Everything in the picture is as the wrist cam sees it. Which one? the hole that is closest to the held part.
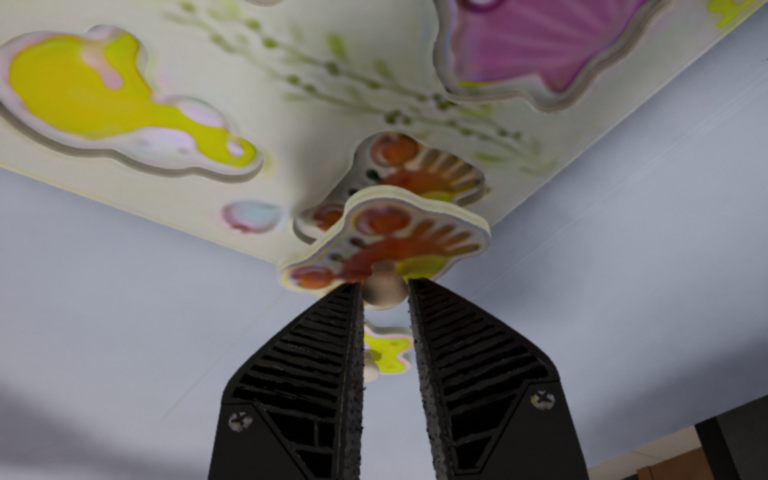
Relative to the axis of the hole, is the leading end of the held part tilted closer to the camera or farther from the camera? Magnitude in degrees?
8° closer
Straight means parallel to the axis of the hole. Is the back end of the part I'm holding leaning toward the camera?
No.
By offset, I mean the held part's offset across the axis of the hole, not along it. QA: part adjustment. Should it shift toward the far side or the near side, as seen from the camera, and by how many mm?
Far side, 7.3 mm
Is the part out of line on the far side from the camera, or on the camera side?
On the camera side, 7.3 mm.
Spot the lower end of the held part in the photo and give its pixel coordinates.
(378,251)
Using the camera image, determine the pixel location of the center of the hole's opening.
(385,208)
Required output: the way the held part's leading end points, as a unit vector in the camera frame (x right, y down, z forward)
[-0.05, -0.85, 0.52]
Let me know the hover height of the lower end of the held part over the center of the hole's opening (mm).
23.0
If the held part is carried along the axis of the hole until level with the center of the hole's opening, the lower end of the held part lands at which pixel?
(375,193)
